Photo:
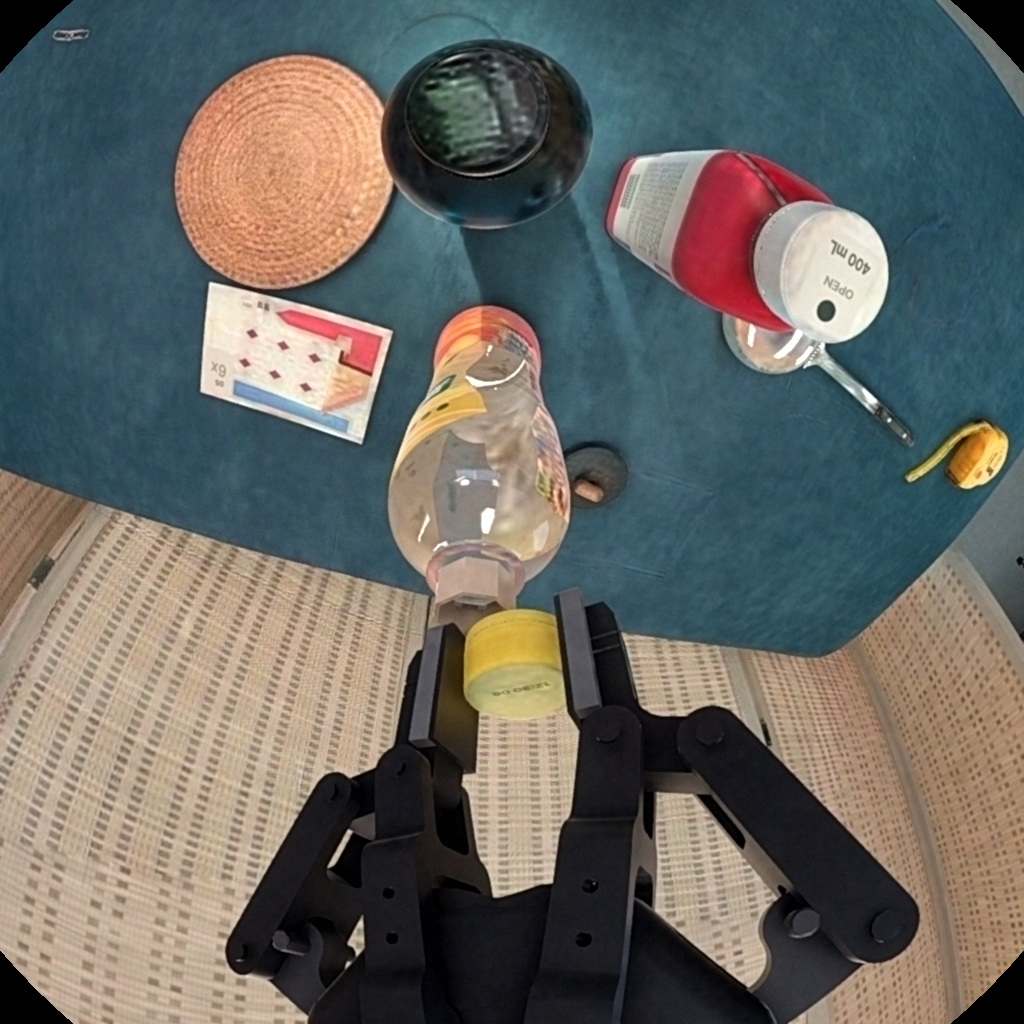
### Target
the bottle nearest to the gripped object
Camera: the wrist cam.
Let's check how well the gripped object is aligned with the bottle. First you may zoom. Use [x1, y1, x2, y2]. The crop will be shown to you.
[410, 520, 660, 770]
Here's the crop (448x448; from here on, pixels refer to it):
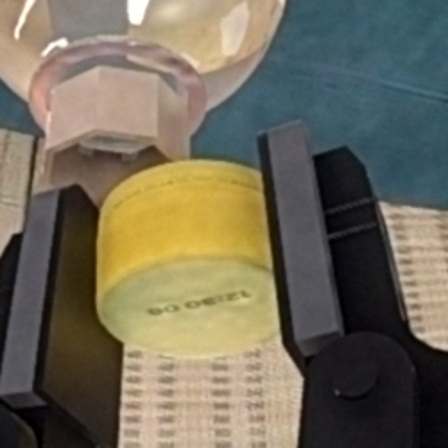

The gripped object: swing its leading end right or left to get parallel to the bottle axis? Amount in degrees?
right, 1 degree

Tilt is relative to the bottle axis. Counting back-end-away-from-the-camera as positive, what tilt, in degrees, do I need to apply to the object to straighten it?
3 degrees

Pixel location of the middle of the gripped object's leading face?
(196, 221)

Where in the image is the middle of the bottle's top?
(113, 176)

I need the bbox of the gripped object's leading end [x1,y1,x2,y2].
[99, 159, 292, 273]

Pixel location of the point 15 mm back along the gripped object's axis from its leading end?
(200, 302)

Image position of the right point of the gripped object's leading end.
(291, 219)

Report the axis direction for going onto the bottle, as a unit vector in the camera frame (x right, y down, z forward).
[-0.02, -0.65, 0.76]

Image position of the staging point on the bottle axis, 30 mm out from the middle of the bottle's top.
(106, 343)

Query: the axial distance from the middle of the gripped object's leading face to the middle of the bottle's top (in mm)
8.8 mm

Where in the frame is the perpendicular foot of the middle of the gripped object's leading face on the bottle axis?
(111, 221)

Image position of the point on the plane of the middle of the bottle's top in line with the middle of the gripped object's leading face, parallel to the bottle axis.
(194, 176)
